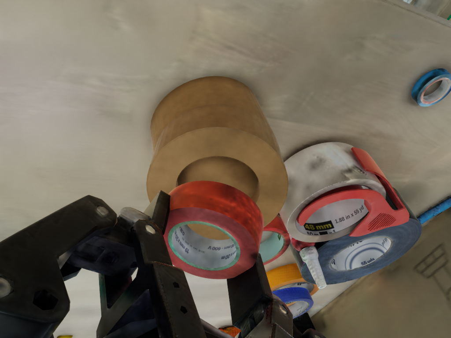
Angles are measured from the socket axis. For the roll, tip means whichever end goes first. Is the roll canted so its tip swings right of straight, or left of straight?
Right
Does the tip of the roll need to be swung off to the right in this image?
No.
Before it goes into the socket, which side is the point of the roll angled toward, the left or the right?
It's angled toward the right.
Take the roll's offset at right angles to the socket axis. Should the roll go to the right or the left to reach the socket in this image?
The right
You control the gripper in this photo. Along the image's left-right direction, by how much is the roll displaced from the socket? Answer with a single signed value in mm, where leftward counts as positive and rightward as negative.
+2.6 mm
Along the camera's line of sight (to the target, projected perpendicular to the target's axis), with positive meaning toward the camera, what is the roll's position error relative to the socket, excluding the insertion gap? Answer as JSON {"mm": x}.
{"mm": 12.2}
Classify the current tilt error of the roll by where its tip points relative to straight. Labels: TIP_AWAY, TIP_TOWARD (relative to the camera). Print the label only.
TIP_TOWARD
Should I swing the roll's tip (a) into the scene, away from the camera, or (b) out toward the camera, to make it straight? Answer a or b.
a
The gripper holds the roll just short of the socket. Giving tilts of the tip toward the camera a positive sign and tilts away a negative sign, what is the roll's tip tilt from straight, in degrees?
+5°
